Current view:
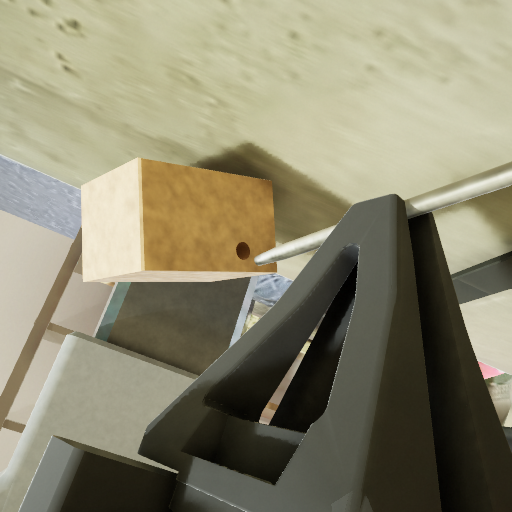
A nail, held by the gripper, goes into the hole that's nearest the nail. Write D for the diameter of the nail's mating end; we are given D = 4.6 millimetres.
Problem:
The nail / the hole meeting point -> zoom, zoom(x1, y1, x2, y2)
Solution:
zoom(220, 210, 340, 330)
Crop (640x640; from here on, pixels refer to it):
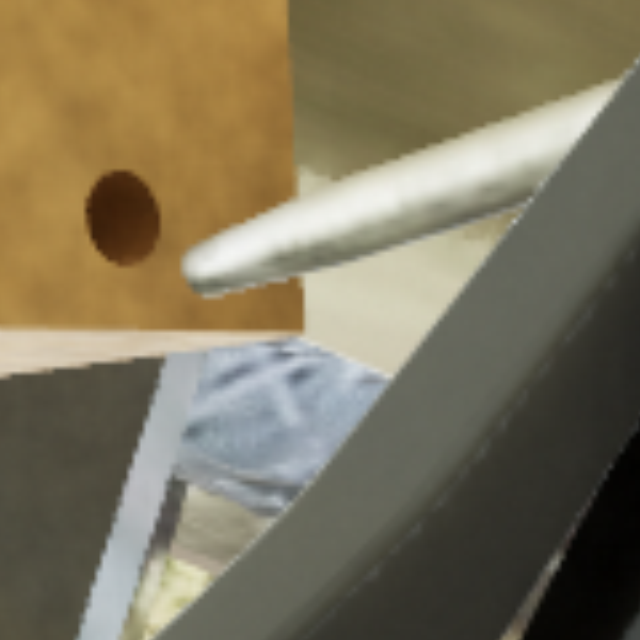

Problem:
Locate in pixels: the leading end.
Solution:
(203, 270)

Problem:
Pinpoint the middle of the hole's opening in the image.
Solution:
(123, 218)

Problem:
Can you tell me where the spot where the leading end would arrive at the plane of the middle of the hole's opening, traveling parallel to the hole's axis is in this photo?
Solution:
(182, 274)

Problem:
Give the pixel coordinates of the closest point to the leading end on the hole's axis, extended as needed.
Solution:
(144, 214)

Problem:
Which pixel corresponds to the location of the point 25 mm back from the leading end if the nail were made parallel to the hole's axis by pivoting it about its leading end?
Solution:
(519, 219)

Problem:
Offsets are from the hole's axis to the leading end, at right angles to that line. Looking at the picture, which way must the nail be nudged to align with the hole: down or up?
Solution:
Up

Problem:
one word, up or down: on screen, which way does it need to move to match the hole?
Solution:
up

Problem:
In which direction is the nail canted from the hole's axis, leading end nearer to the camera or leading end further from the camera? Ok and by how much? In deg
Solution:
further, 0.8°

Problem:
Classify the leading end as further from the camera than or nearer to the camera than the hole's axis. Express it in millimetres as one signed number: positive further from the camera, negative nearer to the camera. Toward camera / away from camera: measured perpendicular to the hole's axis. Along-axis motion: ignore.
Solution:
+3.9

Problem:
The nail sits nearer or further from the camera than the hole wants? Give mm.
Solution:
Further, 3.9 mm.
